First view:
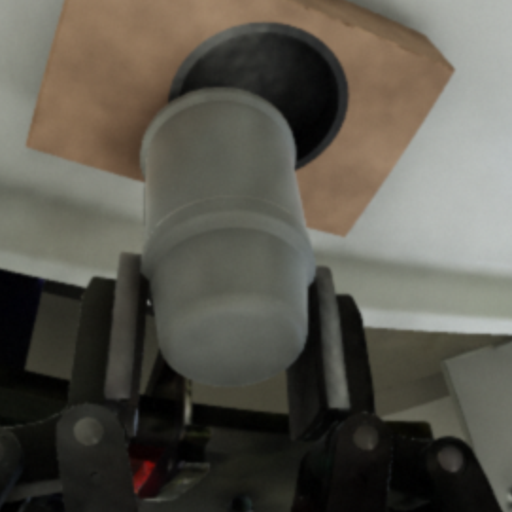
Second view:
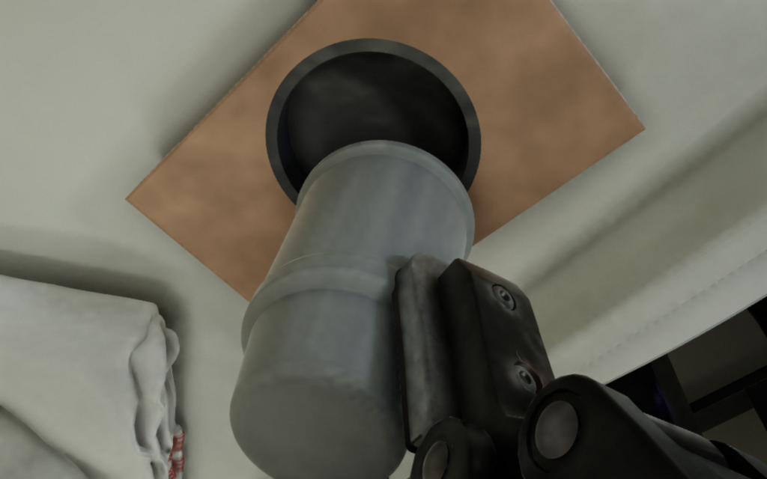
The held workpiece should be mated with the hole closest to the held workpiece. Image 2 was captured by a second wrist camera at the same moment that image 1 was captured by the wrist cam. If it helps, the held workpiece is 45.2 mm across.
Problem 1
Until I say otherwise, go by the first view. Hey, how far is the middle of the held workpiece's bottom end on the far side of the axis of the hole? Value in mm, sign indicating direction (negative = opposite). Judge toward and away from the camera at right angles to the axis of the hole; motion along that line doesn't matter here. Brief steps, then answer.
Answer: The first view: leading end at [218, 155], hole at [259, 107]
The second view: leading end at [384, 222], hole at [371, 148]
Let g be the gap along the axis, d the offset away from the first view's camera, and s the offset to the right in the first view
s ≈ -14.4 mm
In the first view it looks 10.9 mm out along the axis: 0.53 g + 0.85 d + 0.07 s = 10.9
In the second view it looks 8.1 mm across the axis (right is positive): 1.0 d + 0.03 s = 8.1
Solving: g = 8.8 mm, d = 8.5 mm
Answer: 8.5

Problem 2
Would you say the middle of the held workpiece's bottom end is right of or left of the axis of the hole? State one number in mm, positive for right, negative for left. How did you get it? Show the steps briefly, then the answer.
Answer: Leading end at [218, 155], hole at [259, 107]
Gap along the axis ≈ 8.9 mm
Pushed straight in, it lands at [216, 138]
Its miss has a component of 47.8 px left
Scale that way ≈ 3.32 px/mm
Offset = 47.8 / 3.32 = 14.4 mm
Answer: -14.4

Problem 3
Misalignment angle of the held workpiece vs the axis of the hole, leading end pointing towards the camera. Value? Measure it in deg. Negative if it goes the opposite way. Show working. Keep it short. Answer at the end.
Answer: If it were straight, the held workpiece would be seen about 36° from end-on
It's seen about 32° from end-on
Its tail end leans 36 - 32 = 4° towards the camera, so its leading end points away from the camera
Answer: -4
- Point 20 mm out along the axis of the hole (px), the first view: [268, 146]
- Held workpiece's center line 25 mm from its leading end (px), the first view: [222, 207]
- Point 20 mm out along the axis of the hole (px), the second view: [362, 184]
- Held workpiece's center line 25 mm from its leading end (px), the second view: [367, 277]
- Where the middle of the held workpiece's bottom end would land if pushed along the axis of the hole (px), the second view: [388, 205]

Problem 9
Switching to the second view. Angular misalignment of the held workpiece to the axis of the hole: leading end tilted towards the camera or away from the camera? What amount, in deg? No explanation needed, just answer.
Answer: 1° away
